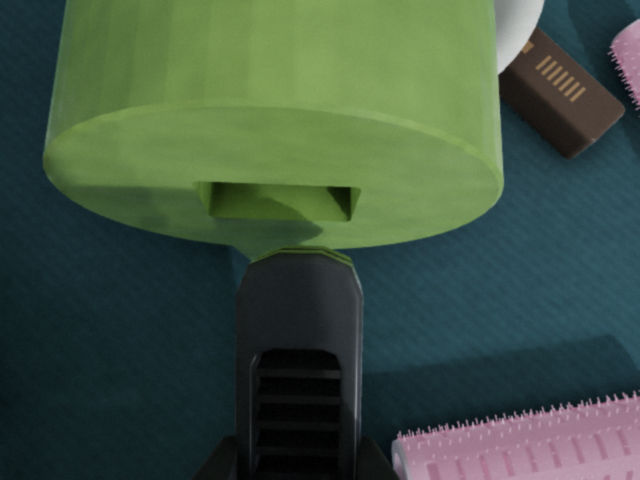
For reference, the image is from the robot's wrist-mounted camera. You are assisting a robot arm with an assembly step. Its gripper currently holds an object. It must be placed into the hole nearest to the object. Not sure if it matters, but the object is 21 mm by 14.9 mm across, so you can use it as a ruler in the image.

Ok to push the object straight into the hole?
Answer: No. Swing the object's rear end 18 degrees closer to the camera, pivoting on its leading end. Roll it 4 degrees clockwise, as seen from its rear end. Move the object 4 mm left and 3 mm closer to the camera. Then slide it straight in.
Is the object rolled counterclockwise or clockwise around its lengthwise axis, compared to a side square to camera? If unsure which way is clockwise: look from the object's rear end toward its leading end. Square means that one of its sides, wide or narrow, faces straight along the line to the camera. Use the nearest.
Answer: counterclockwise
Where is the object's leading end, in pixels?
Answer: (302, 248)
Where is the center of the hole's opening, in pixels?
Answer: (278, 203)
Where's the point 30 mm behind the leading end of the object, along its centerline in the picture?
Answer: (300, 415)
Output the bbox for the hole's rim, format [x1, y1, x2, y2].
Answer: [190, 180, 362, 222]
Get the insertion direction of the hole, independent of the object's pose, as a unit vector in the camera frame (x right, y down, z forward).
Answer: [0.03, -0.97, 0.23]
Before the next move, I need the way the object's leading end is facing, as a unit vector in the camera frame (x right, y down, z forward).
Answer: [0.02, -1.00, -0.08]
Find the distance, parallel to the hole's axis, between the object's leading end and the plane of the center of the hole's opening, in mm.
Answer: 7 mm
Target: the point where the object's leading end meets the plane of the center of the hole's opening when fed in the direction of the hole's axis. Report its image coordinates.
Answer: (303, 210)
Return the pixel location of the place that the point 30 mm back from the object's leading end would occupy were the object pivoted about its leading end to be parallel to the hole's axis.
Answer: (296, 429)
